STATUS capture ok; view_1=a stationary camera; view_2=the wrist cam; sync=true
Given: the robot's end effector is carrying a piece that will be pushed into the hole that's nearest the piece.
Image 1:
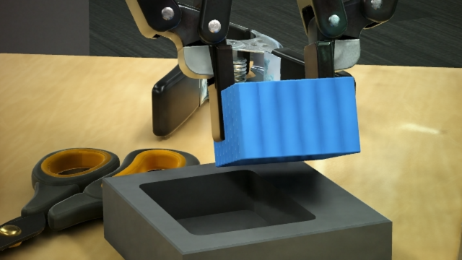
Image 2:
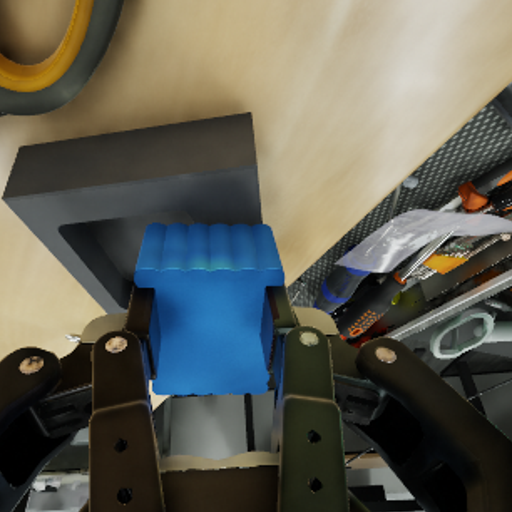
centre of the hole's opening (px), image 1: [224, 201]
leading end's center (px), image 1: [285, 160]
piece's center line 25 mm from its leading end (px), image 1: [281, 97]
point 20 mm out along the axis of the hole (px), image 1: [224, 152]
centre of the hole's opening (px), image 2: [150, 270]
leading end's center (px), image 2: [210, 291]
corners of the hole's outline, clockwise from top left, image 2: [53, 225], [189, 208], [220, 302], [124, 312]
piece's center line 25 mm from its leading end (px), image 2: [212, 335]
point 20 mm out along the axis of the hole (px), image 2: [147, 311]
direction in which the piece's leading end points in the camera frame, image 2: [-0.07, -0.66, 0.75]
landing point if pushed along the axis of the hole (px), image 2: [209, 264]
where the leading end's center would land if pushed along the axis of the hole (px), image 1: [285, 192]
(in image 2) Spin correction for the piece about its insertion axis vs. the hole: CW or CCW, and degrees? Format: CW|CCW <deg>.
CCW 10.9
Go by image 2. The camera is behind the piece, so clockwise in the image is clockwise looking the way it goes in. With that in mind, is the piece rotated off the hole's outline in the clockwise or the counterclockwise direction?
It's rotated off in the clockwise direction.
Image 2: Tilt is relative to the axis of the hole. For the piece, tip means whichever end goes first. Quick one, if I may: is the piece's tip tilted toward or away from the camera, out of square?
Away
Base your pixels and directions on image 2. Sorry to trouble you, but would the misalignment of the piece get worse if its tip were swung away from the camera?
Yes
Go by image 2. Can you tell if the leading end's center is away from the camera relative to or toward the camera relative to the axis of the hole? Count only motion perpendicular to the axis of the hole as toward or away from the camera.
toward
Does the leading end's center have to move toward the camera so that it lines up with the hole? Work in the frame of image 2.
no
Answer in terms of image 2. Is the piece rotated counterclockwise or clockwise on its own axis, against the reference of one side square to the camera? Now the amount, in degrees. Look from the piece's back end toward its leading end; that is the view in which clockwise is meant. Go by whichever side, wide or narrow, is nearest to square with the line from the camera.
clockwise, 1.9 deg
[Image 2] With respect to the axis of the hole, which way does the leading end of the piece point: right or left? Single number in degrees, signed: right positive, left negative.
0.9
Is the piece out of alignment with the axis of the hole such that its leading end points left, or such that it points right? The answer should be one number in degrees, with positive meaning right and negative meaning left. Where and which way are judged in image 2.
0.9
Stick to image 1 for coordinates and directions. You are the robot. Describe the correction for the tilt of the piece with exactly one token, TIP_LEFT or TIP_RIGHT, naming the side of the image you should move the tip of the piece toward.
TIP_LEFT
